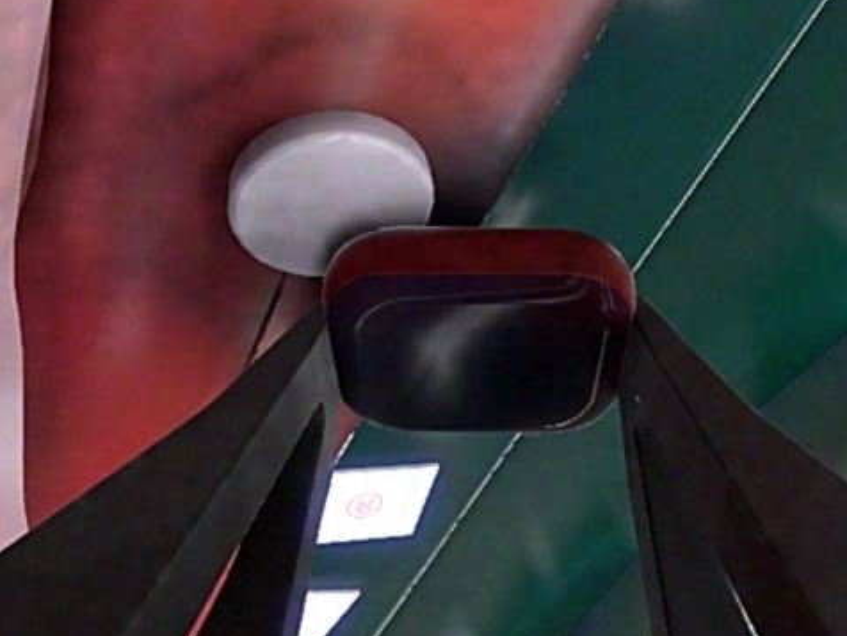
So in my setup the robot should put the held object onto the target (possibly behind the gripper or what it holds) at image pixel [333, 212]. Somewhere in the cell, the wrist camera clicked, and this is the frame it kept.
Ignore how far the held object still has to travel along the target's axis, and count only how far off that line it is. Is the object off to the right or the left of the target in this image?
The right

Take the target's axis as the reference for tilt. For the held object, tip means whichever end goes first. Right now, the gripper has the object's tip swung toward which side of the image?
Right

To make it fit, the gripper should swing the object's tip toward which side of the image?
Left

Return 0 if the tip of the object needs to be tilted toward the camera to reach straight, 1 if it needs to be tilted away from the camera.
0

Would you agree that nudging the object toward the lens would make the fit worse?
No

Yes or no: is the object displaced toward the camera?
No

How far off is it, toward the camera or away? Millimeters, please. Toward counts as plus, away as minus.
-17.1 mm
